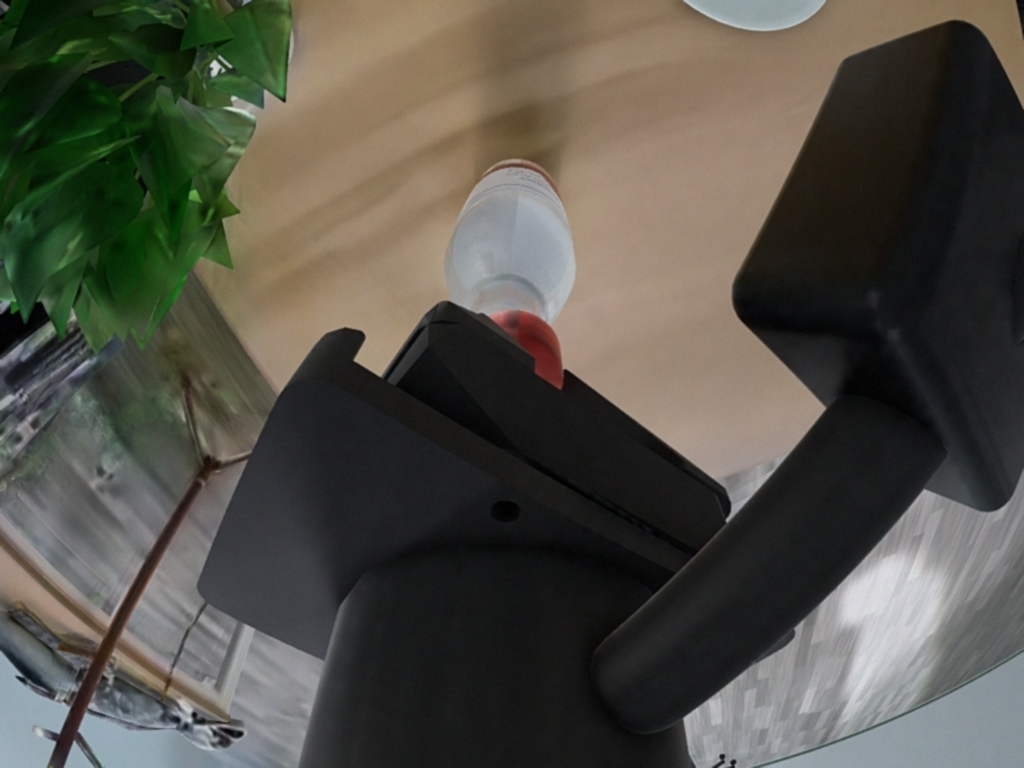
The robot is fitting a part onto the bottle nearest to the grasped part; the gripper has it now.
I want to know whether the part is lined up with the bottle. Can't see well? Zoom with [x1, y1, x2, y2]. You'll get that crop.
[420, 290, 610, 480]
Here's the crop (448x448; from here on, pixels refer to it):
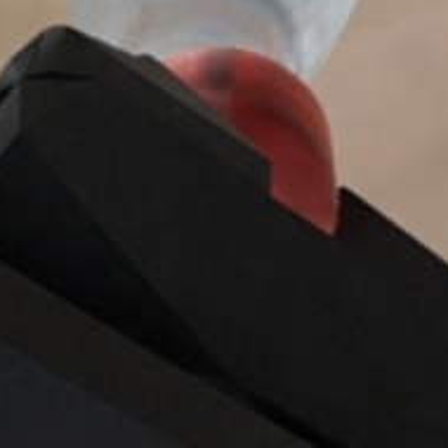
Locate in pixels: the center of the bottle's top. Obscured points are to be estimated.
[196, 101]
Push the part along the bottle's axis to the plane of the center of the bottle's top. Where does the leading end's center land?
[220, 123]
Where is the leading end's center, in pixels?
[219, 153]
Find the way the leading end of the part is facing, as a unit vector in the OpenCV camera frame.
[0.02, -0.54, 0.84]
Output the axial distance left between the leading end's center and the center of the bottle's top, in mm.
8.8 mm
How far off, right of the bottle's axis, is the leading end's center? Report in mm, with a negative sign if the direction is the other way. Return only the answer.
3.7
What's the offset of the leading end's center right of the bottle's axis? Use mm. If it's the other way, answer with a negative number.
3.7
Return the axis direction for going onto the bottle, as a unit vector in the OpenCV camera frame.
[0.02, -0.54, 0.84]
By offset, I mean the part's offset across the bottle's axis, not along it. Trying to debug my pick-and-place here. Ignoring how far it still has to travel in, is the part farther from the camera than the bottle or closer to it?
Farther
